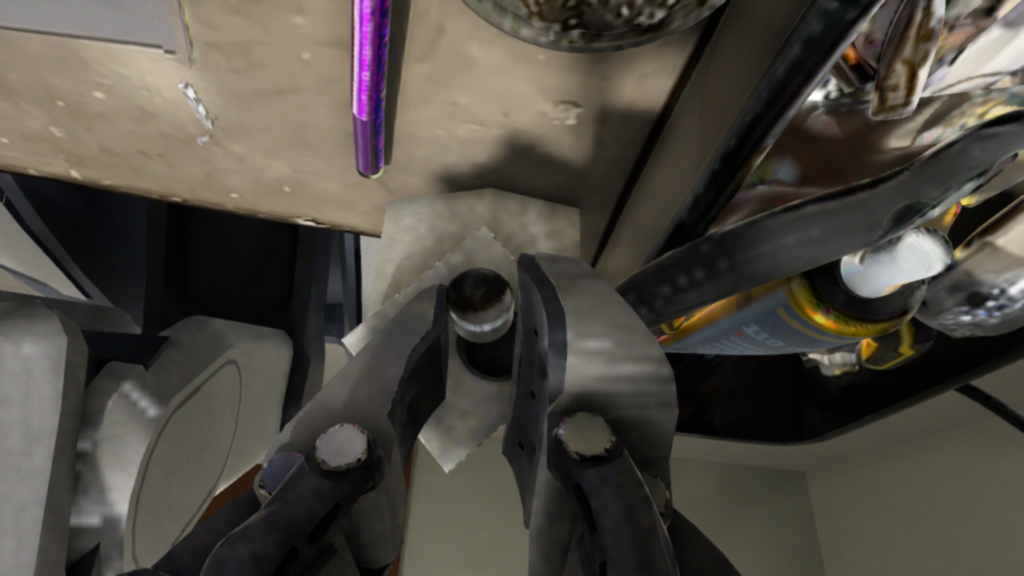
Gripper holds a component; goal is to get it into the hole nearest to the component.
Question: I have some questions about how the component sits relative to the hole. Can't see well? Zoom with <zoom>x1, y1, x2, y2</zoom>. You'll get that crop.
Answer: <zoom>380, 220, 580, 420</zoom>
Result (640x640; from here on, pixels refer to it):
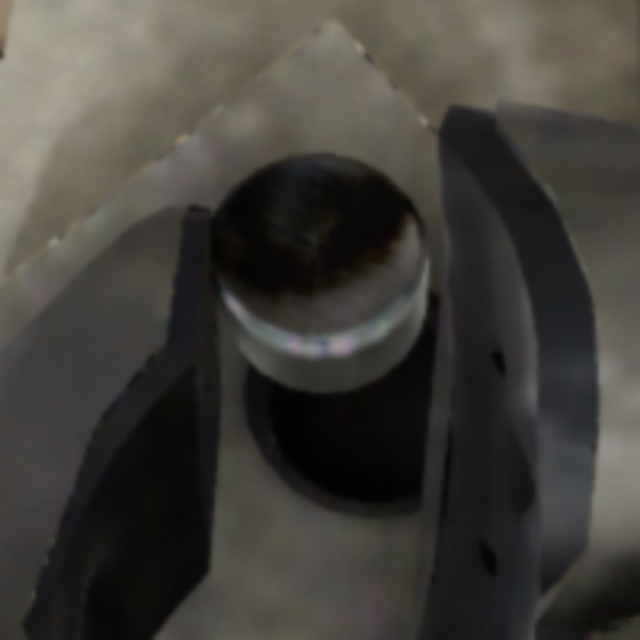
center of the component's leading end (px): (325, 303)
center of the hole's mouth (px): (374, 395)
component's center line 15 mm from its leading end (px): (320, 250)
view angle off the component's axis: 14°
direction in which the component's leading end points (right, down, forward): [-0.03, 0.28, 0.96]
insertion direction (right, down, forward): [-0.01, 0.23, 0.97]
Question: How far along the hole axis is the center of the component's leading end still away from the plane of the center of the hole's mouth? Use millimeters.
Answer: Unclear from nearly end-on: roughly 4 to 20 mm. A side view would help.
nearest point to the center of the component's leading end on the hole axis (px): (370, 366)
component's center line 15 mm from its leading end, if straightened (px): (315, 262)
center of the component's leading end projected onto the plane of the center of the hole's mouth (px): (334, 339)
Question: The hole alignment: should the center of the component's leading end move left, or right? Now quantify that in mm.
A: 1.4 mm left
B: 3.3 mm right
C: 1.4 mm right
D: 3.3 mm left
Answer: B
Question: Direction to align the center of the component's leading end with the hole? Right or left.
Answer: right
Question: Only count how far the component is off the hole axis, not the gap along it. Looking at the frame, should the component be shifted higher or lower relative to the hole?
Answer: Lower
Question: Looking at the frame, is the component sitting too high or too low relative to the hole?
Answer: Too high
